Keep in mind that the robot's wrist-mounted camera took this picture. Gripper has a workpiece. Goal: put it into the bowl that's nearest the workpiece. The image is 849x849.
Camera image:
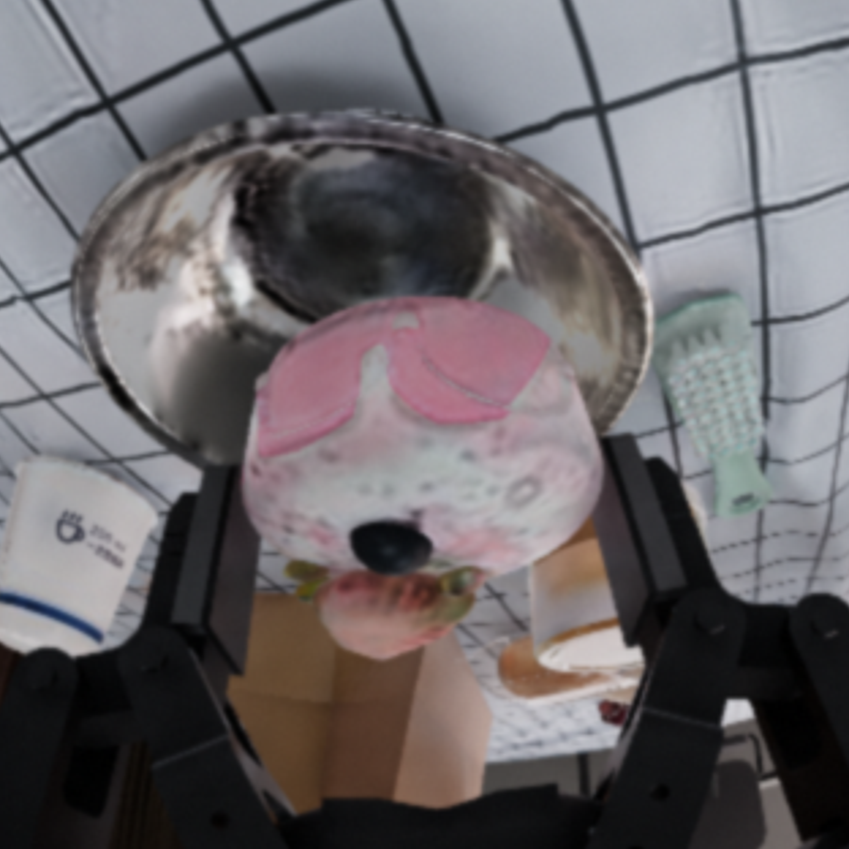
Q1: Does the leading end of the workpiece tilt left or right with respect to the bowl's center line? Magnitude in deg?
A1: 5 deg left
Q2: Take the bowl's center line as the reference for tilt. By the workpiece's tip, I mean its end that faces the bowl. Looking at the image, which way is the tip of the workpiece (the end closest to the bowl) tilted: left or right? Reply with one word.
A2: left
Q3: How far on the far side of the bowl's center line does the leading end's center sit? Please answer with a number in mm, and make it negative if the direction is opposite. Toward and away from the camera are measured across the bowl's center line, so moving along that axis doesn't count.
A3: -3
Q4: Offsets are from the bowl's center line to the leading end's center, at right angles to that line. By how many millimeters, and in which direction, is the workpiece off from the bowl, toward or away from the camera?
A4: 3 mm toward the camera
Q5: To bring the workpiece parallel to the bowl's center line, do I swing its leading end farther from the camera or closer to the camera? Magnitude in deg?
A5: 3 deg farther
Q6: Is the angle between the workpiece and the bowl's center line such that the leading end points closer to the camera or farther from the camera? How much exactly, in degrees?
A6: 3 deg closer
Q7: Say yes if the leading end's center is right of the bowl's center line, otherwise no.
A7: yes
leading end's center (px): [422, 388]
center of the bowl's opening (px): [354, 378]
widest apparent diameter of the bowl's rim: 551 px
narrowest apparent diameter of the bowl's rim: 368 px
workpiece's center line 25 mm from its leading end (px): [430, 490]
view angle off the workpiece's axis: 56 deg
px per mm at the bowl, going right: 4.4
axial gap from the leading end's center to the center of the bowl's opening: 4 mm
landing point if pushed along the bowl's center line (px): [422, 375]
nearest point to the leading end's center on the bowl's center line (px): [352, 391]
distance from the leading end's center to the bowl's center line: 16 mm
